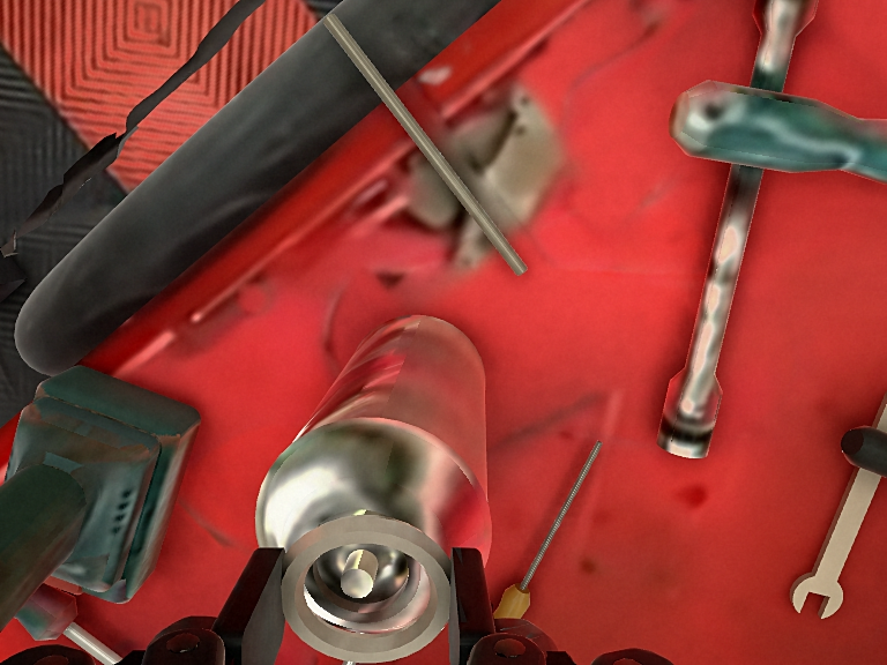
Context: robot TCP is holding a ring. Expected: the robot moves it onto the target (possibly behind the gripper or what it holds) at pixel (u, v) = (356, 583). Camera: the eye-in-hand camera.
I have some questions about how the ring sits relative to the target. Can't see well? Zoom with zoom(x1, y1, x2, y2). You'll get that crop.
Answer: zoom(250, 415, 500, 665)
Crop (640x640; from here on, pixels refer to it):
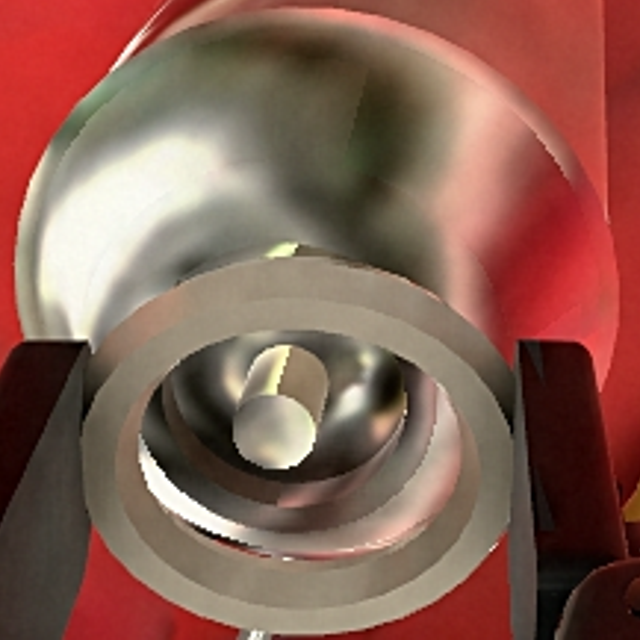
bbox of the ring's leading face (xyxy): [80, 248, 523, 592]
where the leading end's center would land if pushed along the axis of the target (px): (314, 389)
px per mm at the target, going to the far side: 9.4
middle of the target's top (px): (273, 432)
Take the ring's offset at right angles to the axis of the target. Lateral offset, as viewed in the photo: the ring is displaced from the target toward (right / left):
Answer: Right
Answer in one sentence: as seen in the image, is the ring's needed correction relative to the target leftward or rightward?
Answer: Its needed correction is leftward.
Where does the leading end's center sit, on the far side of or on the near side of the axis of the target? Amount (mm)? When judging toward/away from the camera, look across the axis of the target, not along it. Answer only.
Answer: 5.5 mm to the near side
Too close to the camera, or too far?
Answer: Too close.
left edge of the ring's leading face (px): (83, 386)
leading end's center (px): (303, 428)
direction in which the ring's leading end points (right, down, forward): [-0.02, -0.39, 0.92]
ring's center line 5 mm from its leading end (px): (298, 470)
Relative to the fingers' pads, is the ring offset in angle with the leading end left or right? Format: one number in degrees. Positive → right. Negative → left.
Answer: 0
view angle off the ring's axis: 43 degrees
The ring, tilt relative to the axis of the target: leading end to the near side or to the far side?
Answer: near side
